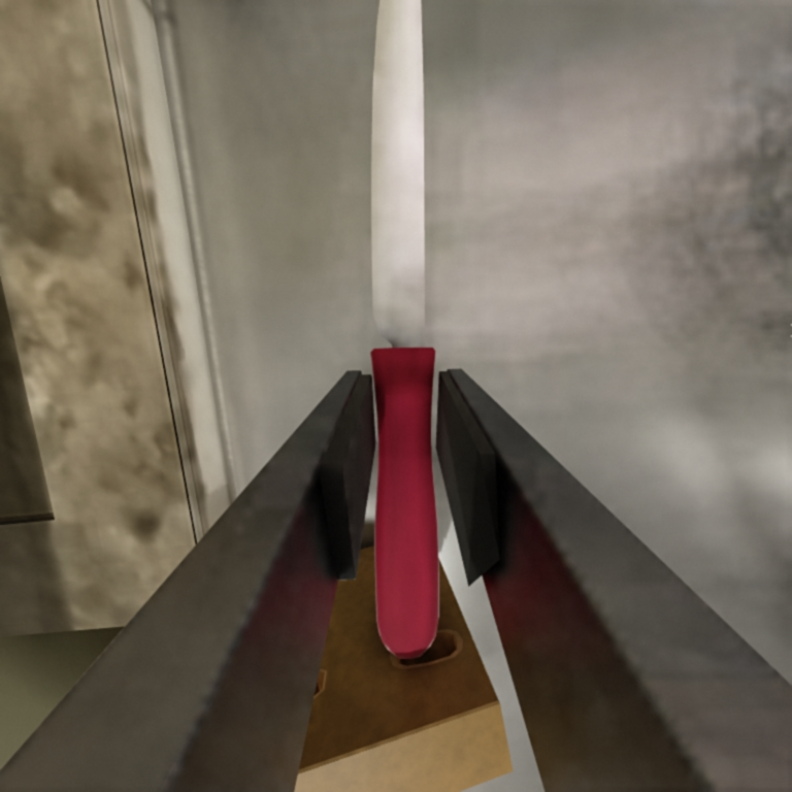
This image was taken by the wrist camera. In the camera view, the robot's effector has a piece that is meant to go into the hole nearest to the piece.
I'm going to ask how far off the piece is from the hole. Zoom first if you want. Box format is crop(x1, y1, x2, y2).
crop(250, 450, 540, 740)
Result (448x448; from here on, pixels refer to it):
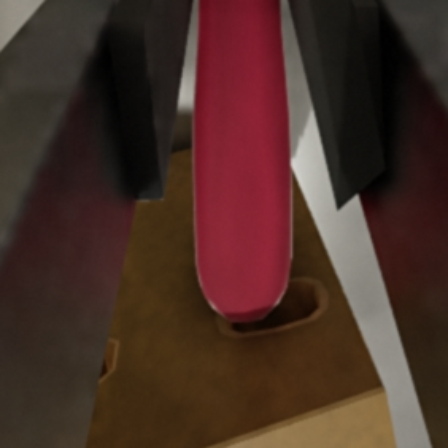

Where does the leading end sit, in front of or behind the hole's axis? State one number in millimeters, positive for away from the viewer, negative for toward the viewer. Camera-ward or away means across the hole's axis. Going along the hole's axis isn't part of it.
-3.0

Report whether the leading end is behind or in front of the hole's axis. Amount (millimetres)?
in front, 3.0 mm

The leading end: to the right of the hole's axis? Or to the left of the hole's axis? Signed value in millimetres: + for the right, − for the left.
-6.1

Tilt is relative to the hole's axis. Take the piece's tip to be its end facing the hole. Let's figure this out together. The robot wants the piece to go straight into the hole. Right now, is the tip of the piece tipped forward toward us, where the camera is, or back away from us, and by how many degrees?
Back away from us, 6.2 degrees.

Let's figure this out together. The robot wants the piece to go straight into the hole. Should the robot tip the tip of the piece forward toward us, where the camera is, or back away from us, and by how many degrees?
Forward toward us, 6.2 degrees.

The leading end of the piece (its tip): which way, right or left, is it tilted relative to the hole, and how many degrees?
Left, 9.7°

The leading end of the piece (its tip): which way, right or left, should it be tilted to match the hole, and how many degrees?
Right, 9.7°

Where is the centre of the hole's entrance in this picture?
(272, 305)

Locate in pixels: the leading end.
(244, 311)

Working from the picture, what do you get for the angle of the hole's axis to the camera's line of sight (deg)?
41.9 degrees

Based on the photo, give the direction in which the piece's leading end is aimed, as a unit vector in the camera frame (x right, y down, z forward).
[0.02, 0.99, 0.15]

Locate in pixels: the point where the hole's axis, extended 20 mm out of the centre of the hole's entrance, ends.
(254, 224)

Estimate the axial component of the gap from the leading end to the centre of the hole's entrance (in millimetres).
4.0 mm

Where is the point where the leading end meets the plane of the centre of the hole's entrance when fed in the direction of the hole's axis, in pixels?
(248, 328)

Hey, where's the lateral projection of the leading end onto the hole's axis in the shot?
(268, 289)

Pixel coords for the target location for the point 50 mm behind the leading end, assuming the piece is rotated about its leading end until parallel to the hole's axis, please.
(197, 93)
